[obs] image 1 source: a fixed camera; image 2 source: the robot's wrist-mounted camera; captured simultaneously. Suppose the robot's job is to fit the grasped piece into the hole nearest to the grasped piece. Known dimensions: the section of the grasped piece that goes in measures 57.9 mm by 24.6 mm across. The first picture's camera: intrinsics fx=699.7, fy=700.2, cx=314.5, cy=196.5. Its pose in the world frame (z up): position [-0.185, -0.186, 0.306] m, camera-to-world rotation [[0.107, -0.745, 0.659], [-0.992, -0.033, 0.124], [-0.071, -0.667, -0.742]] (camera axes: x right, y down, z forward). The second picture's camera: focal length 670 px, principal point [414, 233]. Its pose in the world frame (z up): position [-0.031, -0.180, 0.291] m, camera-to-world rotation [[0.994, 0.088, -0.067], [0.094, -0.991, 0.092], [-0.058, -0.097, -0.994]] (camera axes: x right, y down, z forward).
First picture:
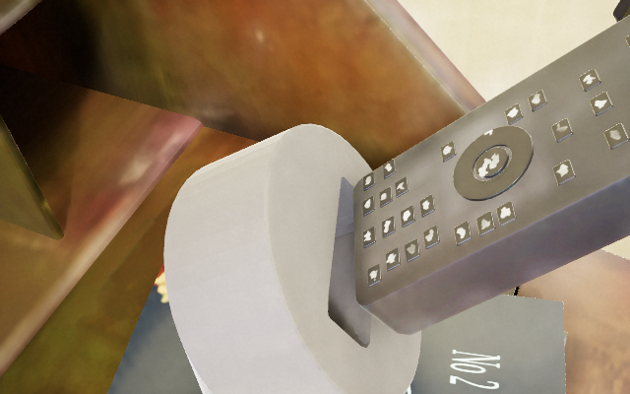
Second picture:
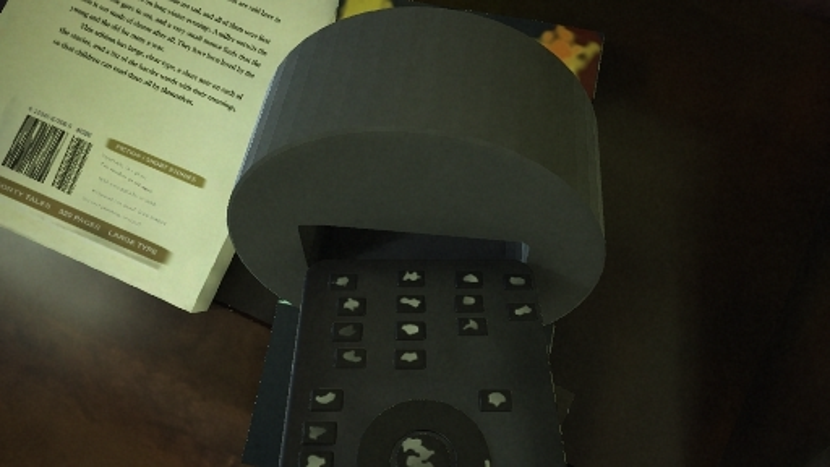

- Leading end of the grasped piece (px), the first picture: [373, 258]
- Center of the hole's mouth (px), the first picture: [354, 259]
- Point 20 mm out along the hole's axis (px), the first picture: [406, 243]
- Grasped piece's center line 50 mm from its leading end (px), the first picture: [500, 190]
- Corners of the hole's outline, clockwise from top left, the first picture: [341, 173], [377, 214], [369, 353], [326, 314]
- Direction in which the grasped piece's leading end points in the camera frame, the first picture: [-0.75, 0.46, 0.47]
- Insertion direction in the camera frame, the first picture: [-0.82, 0.31, 0.48]
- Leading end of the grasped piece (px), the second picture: [419, 284]
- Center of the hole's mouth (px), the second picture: [412, 260]
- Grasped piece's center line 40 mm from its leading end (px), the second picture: [421, 423]
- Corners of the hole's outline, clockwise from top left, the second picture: [296, 222], [530, 242], [518, 295], [309, 276]
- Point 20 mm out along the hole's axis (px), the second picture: [403, 328]
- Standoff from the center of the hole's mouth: 4.2 mm
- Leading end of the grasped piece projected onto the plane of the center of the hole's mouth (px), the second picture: [421, 271]
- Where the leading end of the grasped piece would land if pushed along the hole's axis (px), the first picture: [362, 261]

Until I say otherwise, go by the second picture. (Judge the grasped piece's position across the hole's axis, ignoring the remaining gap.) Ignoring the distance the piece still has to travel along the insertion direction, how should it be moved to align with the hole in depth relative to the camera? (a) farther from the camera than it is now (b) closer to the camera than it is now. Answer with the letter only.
b

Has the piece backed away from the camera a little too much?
Yes

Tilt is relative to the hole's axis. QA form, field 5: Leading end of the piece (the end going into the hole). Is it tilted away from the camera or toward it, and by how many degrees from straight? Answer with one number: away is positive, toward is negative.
8°

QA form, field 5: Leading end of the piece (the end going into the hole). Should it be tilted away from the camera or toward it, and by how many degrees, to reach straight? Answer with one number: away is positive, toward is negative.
-8°

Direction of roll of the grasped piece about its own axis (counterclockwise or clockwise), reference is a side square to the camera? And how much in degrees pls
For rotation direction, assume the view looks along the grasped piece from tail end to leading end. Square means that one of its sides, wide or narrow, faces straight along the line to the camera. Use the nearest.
Clockwise, 1 degree

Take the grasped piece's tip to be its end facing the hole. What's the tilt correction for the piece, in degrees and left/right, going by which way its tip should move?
6° right

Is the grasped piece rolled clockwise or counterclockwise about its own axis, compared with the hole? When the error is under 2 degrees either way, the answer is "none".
none
